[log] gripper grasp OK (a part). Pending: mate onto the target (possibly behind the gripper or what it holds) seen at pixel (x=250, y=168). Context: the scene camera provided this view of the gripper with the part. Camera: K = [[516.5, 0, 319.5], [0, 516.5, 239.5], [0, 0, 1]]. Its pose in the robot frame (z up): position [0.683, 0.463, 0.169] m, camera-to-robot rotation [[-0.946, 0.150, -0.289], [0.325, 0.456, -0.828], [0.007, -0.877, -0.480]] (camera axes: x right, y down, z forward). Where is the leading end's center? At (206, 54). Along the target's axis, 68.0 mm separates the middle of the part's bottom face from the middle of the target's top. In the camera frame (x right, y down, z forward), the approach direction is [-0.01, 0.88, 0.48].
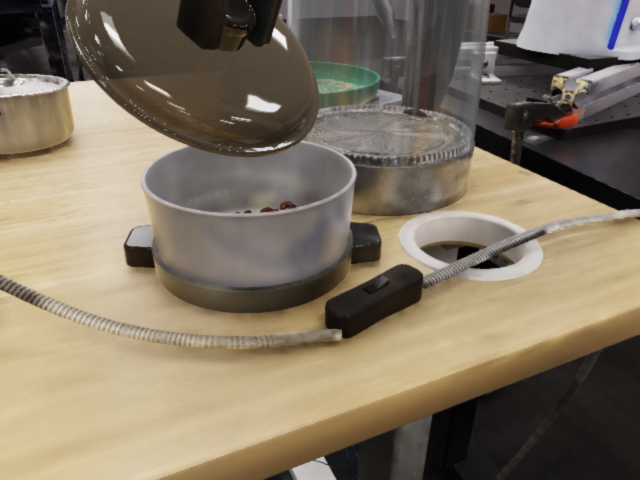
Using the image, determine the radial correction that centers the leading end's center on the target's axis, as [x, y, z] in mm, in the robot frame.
[-22.1, -21.3, 0.0]

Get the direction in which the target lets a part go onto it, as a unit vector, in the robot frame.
[0.00, 0.00, -1.00]

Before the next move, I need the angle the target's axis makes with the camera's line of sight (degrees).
69

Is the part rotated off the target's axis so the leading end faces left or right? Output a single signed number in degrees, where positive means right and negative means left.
-25

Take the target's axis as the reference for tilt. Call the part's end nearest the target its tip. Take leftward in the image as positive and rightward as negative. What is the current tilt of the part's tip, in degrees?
25°

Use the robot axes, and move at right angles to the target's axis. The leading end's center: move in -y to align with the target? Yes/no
Yes

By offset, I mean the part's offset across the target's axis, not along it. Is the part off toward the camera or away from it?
toward

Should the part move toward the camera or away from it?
away

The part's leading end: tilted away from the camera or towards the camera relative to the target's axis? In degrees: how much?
31 degrees away

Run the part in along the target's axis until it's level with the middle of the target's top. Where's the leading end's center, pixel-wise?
(218, 186)
